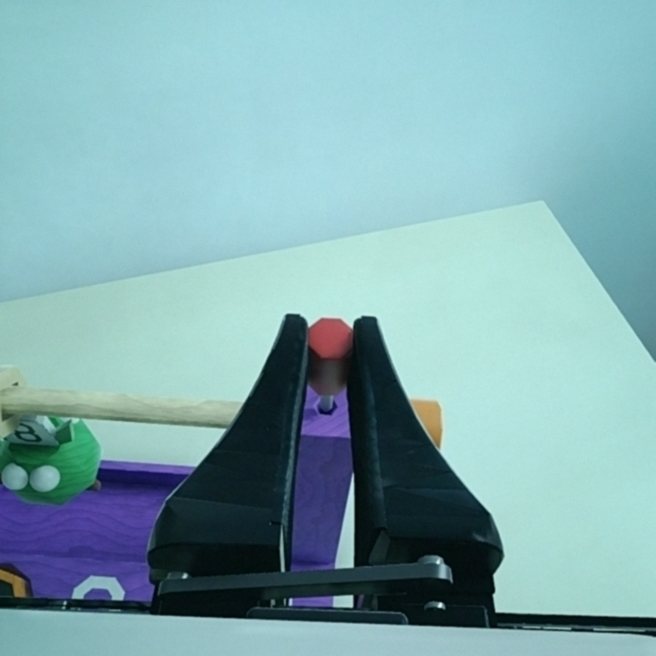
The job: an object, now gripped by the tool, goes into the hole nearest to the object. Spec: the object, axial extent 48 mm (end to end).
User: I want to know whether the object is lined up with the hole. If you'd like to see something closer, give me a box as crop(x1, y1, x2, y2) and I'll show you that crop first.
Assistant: crop(270, 340, 370, 440)
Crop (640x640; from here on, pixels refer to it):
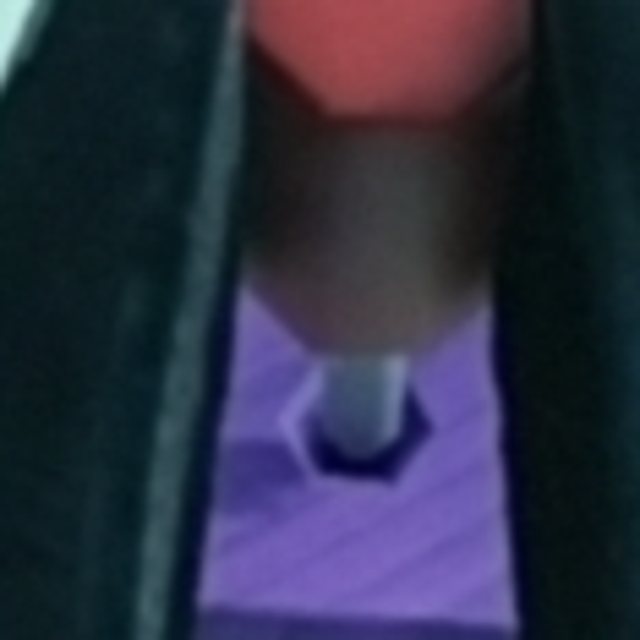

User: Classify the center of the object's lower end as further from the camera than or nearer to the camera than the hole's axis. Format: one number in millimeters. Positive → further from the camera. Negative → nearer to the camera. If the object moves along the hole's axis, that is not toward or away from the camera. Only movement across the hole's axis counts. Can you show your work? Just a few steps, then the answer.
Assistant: Leading end at (358, 439), hole at (354, 423)
Gap along the axis ≈ 1.7 mm
Pushed straight in, it lands at (357, 454)
Its miss has a component of 30.3 px nearer to the camera
Scale that way ≈ 17.23 px/mm
Offset = 30.3 / 17.23 = 1.8 mm
Answer: -1.8

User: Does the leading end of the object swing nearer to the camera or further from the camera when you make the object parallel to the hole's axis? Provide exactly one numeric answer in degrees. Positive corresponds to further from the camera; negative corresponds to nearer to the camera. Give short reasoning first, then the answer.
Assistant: Leading end at (358, 439)
30 mm back along its center line: (376, 177)
If it were straight, that would be at (382, 137)
The difference has a component of 40.0 px nearer to the camera
At about 18.99 px/mm, that's 40.0 / 18.99 = 2.1 mm
Its upper end leans asin(2.1 / 30) = 4° that way, so its leading end points further from the camera
Answer: -4

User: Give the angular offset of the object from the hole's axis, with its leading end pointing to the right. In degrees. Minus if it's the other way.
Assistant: 0

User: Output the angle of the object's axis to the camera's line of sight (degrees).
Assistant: 23°

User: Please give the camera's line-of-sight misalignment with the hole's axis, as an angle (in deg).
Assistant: 27°

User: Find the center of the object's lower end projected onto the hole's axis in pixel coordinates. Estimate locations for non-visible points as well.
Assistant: (355, 409)
